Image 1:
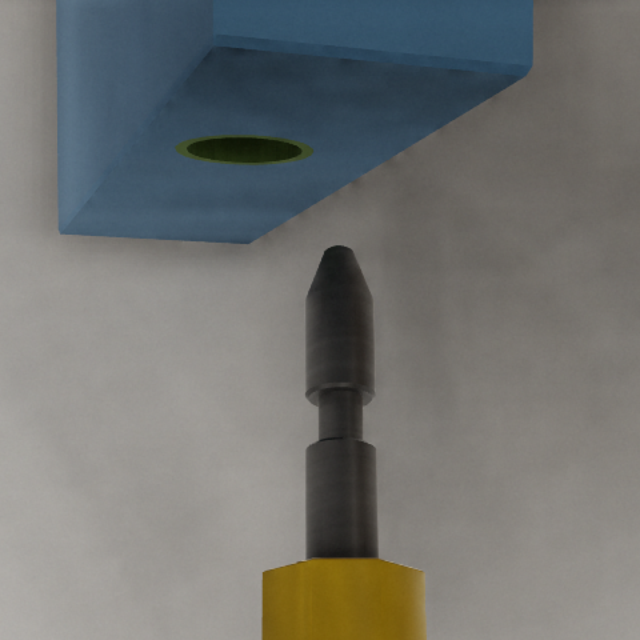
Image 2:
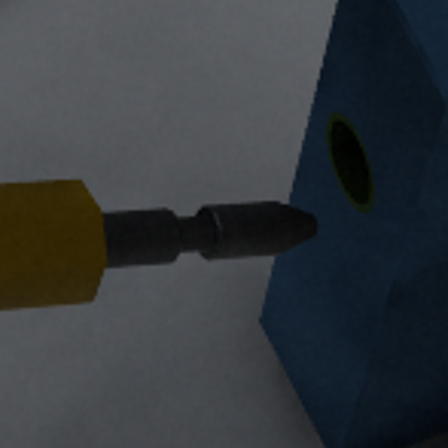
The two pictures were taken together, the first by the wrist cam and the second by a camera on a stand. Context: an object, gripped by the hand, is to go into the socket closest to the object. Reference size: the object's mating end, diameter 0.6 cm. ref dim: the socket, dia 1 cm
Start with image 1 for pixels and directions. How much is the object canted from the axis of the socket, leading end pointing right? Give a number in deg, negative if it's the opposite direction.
0
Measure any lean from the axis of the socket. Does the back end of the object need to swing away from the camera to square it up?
Yes
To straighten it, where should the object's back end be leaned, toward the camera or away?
It should be leaned away from the camera.
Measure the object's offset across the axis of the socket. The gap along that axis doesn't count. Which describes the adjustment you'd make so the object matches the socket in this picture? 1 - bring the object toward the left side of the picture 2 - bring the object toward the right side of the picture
1
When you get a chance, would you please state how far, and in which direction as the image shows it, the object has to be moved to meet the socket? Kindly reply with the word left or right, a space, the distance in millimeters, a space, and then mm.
left 8.2 mm
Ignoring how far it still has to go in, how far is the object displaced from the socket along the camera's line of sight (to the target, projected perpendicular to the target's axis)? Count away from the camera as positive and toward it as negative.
-0.9 mm
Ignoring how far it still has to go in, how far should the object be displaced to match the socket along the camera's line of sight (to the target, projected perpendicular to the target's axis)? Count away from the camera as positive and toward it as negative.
+0.9 mm
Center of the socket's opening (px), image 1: (244, 150)
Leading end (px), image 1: (338, 250)
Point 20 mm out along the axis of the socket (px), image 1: (245, 381)
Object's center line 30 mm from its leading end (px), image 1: (342, 584)
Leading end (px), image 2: (313, 225)
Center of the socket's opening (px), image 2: (350, 162)
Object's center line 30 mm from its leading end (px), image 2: (72, 242)
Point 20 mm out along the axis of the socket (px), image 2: (188, 215)
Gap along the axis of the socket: 8.7 mm
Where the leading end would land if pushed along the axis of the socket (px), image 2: (383, 202)
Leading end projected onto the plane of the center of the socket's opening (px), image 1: (338, 149)
